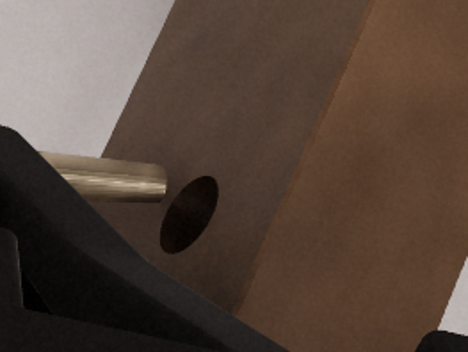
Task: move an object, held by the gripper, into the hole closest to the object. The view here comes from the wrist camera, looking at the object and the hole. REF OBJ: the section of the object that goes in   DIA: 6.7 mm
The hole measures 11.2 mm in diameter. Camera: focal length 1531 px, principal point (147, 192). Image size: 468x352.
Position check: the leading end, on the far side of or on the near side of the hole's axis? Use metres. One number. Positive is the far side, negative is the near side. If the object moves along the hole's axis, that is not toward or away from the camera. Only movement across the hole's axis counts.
0.008

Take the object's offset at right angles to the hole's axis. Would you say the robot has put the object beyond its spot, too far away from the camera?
Yes

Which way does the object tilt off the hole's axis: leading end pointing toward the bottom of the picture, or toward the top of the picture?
Up

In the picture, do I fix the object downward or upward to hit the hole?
Fix it downward in the picture.

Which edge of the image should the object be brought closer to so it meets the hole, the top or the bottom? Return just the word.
bottom

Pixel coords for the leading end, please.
(159, 184)

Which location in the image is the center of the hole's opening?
(188, 214)

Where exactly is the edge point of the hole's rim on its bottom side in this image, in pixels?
(164, 252)

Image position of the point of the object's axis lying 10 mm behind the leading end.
(90, 179)

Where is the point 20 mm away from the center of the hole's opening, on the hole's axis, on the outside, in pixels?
(64, 137)

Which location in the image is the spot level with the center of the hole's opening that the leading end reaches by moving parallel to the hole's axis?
(170, 191)

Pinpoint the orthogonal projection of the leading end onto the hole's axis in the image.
(176, 207)

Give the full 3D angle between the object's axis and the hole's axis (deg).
25
